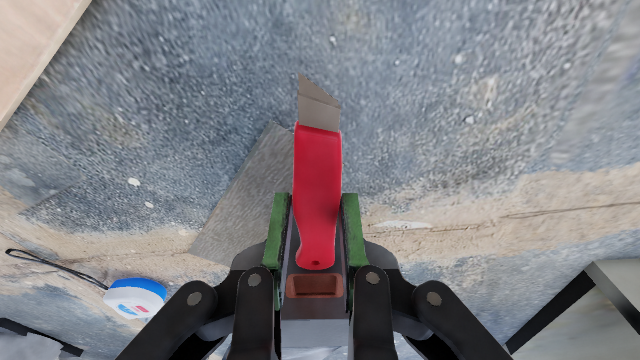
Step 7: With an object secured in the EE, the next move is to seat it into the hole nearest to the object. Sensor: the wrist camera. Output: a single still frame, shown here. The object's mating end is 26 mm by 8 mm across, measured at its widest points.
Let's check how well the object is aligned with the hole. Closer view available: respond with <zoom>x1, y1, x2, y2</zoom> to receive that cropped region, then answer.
<zoom>200, 120, 390, 310</zoom>
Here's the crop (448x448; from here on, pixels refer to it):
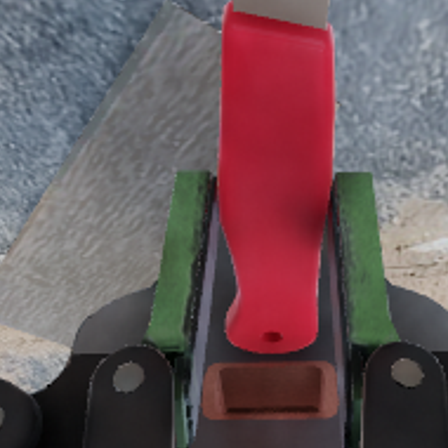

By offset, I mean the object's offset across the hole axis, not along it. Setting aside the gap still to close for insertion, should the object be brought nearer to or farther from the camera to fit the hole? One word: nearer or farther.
nearer

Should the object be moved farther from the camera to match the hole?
No

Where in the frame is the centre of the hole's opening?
(270, 389)

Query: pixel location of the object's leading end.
(271, 342)

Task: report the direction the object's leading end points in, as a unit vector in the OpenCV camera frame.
[-0.01, 0.65, 0.76]

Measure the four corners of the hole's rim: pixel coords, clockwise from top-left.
(216, 367), (324, 366), (327, 412), (213, 414)

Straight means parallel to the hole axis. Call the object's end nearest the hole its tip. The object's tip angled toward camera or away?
away

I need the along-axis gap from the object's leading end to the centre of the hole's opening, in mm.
3 mm

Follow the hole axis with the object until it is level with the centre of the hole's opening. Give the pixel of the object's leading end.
(271, 347)

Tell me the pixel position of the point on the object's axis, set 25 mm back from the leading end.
(271, 306)

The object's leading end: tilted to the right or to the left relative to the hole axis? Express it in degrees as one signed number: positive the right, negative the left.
-1

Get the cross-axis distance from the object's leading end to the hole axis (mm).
13 mm
